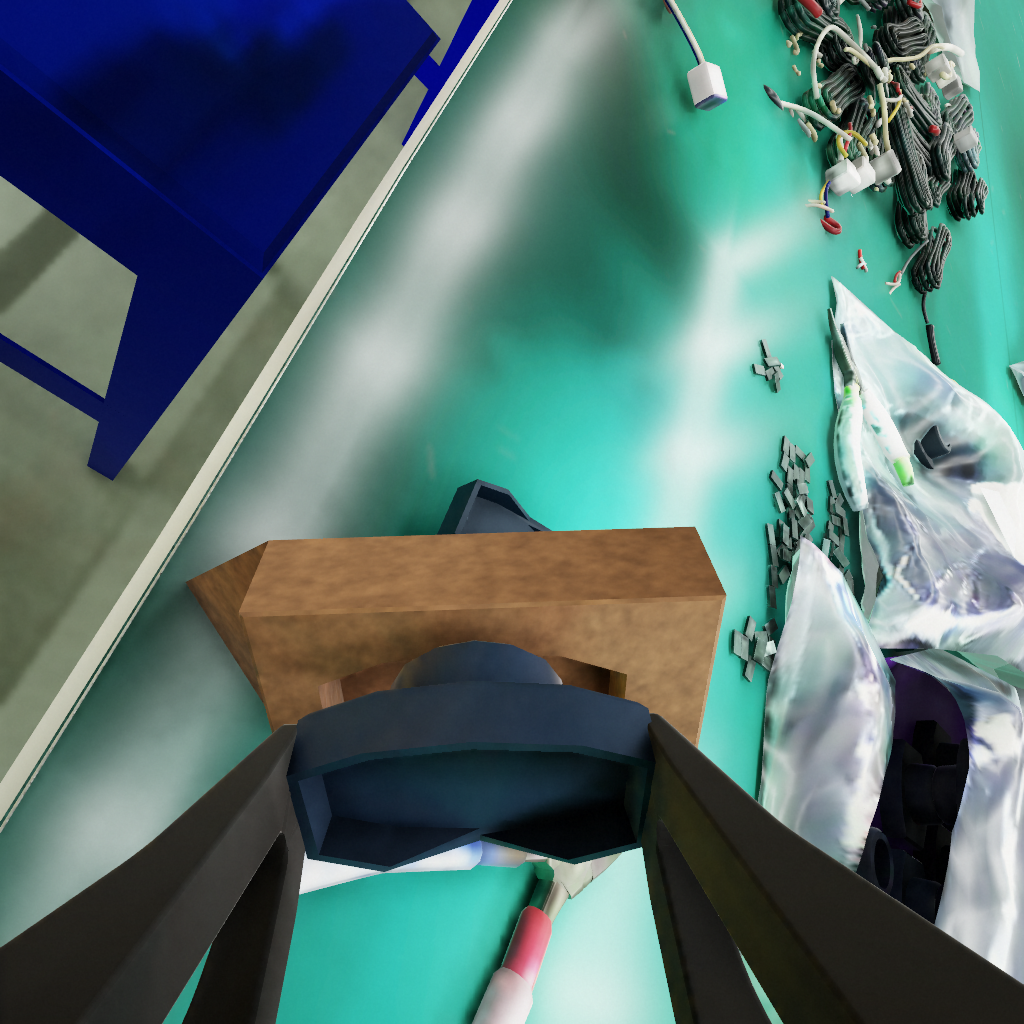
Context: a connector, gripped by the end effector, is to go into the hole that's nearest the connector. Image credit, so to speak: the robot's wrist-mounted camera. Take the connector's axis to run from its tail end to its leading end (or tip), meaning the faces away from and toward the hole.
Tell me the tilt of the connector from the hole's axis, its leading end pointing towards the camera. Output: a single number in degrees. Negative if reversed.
1

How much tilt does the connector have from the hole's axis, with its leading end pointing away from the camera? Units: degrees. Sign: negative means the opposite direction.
-1

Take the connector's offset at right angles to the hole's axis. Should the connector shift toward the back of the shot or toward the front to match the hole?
Toward the back

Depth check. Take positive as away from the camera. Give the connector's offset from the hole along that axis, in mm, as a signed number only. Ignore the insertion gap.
-16.5
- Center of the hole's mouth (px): (475, 723)
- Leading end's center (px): (477, 687)
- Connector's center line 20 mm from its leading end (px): (476, 791)
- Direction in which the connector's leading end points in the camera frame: [-0.03, -0.56, 0.83]
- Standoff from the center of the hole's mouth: 6.9 mm
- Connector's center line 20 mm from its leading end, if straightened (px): (477, 789)
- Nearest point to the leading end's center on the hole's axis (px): (475, 752)
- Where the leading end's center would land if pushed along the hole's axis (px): (477, 658)
